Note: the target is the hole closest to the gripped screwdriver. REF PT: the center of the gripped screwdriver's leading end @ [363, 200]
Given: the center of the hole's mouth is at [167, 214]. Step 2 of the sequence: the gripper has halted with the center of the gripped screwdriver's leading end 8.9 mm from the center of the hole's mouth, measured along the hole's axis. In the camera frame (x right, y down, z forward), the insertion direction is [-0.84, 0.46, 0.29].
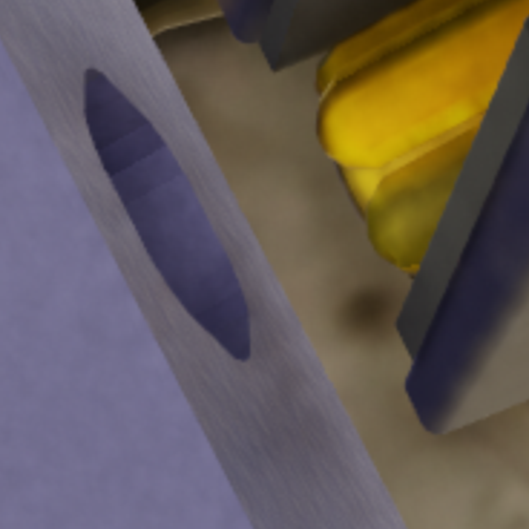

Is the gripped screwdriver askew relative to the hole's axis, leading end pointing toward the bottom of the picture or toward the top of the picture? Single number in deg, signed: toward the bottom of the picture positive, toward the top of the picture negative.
0

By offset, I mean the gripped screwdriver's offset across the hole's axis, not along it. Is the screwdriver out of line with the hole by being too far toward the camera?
No

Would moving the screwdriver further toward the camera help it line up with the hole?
Yes

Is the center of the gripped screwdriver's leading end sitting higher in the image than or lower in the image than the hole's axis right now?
lower
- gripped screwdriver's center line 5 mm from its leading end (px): [435, 161]
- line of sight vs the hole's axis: 78°
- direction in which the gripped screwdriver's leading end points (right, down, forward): [-0.84, 0.46, 0.29]
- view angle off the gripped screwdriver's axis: 79°
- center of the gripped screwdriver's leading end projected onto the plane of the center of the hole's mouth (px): [237, 270]
